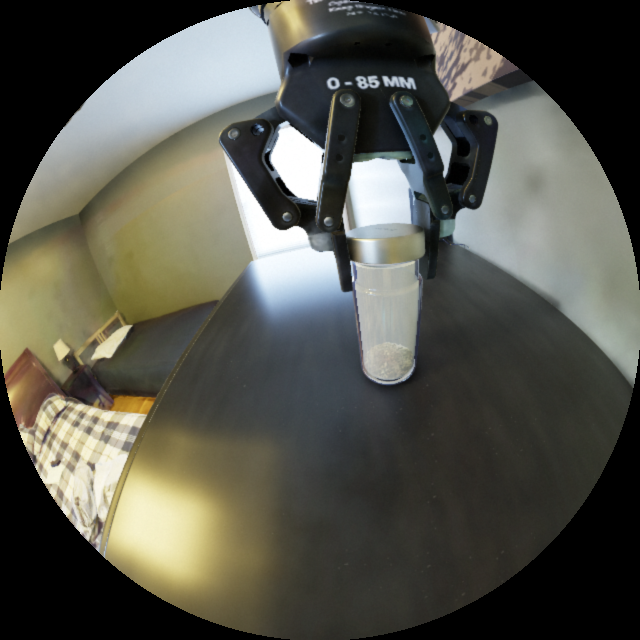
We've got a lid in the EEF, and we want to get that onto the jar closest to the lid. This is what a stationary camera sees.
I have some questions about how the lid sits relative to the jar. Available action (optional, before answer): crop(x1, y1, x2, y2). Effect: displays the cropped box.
crop(330, 190, 460, 320)
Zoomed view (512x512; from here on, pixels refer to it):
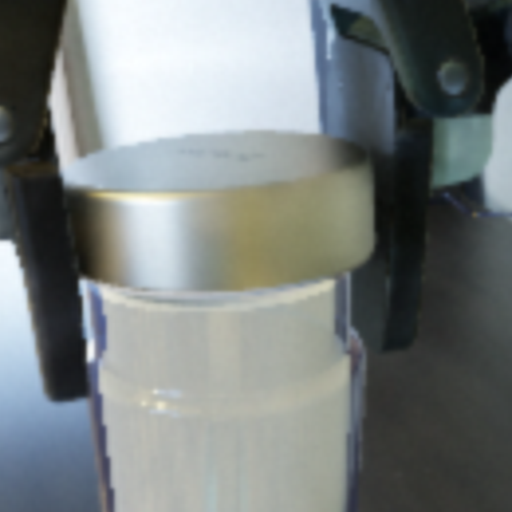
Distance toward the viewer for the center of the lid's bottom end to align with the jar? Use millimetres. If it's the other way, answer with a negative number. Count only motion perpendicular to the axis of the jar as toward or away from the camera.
-0.6
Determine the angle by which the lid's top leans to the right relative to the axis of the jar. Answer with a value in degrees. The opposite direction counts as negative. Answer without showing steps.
-1
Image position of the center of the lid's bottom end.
(221, 247)
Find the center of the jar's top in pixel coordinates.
(222, 337)
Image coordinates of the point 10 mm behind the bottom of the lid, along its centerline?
(214, 180)
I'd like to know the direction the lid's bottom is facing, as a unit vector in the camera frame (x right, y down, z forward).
[0.20, 0.83, 0.52]
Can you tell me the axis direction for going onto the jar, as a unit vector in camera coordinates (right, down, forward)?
[0.19, 0.82, 0.53]
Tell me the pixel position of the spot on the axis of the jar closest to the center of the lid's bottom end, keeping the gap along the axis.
(214, 246)
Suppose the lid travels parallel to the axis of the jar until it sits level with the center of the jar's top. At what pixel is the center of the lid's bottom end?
(228, 339)
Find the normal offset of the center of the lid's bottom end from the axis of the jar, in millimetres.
1.2 mm
